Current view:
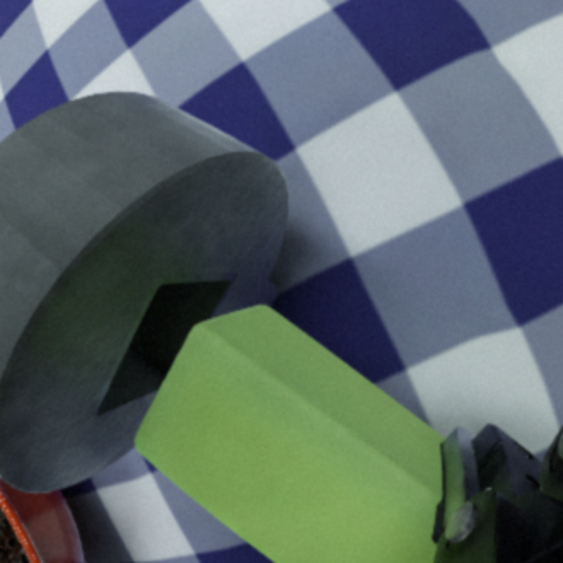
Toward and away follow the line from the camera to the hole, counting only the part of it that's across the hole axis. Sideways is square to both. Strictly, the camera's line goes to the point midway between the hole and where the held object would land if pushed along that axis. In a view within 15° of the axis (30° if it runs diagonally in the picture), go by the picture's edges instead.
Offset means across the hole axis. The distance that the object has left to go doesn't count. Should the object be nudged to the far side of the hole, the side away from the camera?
Yes
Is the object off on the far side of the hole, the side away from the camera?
No
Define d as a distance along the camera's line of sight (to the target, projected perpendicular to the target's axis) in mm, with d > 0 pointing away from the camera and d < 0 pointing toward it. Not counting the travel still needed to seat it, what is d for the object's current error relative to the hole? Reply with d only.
-5.4
